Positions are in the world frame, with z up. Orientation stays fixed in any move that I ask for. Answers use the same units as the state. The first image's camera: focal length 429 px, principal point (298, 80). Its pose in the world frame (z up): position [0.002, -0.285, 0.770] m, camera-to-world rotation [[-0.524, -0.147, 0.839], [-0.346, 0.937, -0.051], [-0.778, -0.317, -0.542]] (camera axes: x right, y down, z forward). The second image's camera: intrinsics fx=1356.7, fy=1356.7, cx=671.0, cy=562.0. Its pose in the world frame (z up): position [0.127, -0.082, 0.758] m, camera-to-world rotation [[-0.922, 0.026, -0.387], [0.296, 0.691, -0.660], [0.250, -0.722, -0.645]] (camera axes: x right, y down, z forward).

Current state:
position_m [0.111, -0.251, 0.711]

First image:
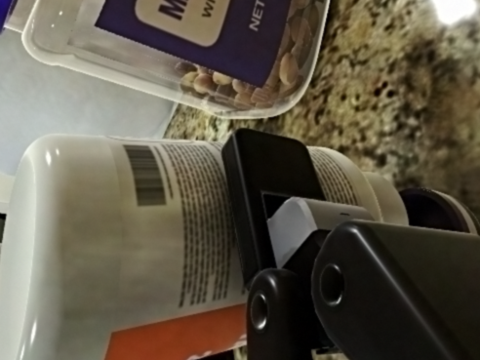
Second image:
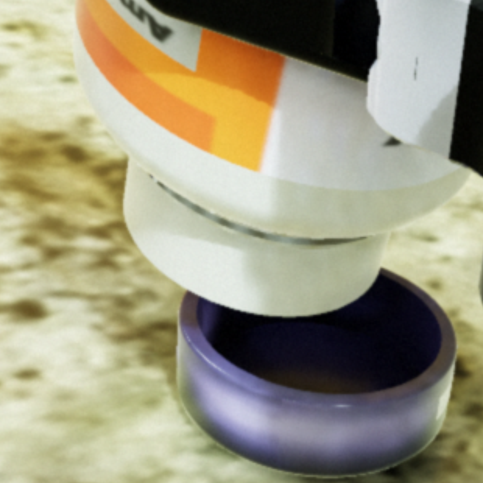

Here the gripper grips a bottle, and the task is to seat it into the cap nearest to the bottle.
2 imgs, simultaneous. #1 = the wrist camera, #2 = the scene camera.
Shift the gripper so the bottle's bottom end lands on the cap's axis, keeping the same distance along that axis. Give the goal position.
[0.101, -0.249, 0.711]
